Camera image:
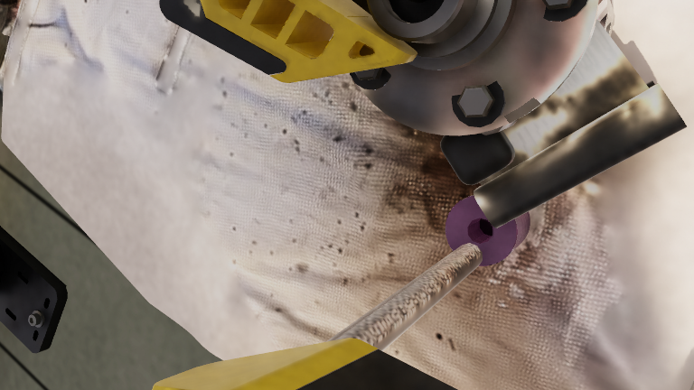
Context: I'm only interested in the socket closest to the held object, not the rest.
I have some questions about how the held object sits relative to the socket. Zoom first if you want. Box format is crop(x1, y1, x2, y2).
crop(420, 190, 520, 290)
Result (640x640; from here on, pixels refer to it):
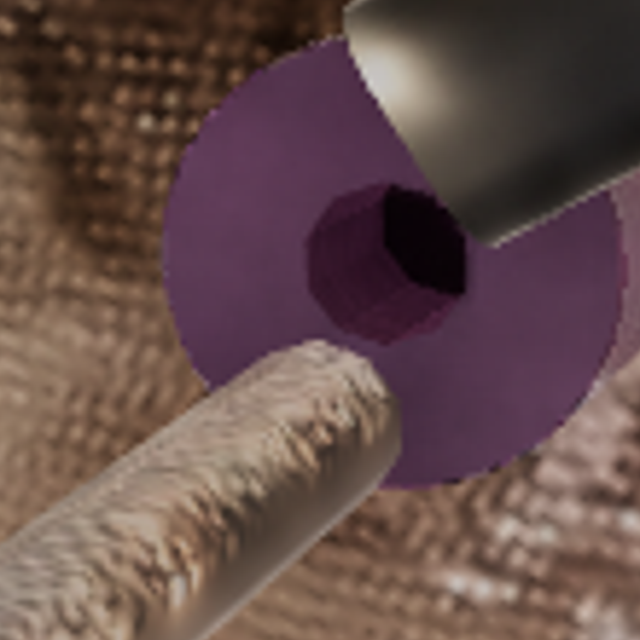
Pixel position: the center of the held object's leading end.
[325, 418]
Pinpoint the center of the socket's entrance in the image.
[385, 263]
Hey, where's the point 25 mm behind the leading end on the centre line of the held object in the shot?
[219, 503]
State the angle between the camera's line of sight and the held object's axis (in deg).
21
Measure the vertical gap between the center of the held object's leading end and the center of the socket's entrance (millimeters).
25
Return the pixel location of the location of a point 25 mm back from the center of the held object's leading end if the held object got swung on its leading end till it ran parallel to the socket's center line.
[231, 486]
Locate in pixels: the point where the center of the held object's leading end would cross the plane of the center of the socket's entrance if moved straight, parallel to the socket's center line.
[406, 360]
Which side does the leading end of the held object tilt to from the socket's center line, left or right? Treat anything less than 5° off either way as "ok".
ok
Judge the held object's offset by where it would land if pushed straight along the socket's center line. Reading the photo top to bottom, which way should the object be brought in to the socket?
Toward the top
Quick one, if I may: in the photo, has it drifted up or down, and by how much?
Down, 8 mm
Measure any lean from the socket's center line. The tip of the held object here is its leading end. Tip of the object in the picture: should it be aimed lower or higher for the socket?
lower
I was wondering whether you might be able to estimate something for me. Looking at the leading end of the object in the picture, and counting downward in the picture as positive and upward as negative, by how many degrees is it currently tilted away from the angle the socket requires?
-3°
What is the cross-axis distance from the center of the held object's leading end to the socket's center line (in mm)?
8
